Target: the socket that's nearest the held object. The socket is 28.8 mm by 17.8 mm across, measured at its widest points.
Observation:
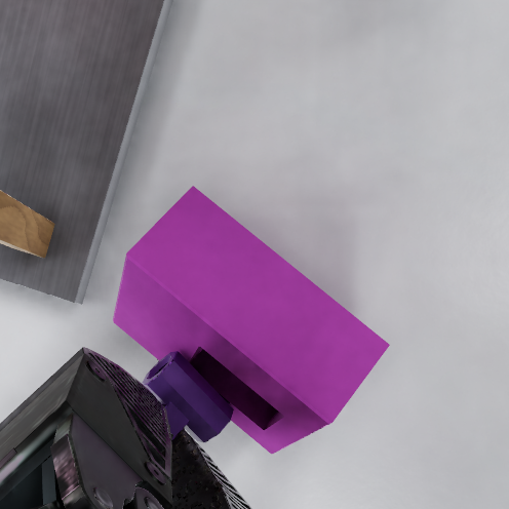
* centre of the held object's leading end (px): (202, 380)
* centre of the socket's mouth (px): (232, 390)
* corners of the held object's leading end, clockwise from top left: (169, 351), (179, 350), (236, 410), (224, 409)
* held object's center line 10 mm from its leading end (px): (179, 406)
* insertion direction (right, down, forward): [0.63, -0.72, 0.30]
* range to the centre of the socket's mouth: 17.3 cm
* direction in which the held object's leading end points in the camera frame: [0.66, -0.72, 0.20]
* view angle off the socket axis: 68°
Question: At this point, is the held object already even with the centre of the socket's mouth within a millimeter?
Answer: yes
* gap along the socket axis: 0.8 mm
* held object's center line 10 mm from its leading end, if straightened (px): (181, 406)
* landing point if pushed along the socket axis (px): (204, 378)
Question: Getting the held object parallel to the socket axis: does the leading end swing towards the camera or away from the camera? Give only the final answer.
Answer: away
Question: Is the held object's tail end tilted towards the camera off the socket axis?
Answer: no
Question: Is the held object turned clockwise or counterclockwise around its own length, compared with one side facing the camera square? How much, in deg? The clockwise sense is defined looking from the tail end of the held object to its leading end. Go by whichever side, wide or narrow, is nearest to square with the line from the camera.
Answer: clockwise, 16°
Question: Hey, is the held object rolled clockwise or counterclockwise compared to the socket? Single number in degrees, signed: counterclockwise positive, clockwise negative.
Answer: -18
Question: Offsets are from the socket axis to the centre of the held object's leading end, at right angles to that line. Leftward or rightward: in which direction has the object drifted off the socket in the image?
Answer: Leftward
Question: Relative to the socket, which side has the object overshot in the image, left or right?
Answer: Left
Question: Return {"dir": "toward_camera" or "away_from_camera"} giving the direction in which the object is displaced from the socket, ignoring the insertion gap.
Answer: {"dir": "away_from_camera"}
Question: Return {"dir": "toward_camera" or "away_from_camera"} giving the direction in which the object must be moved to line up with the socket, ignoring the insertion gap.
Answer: {"dir": "toward_camera"}
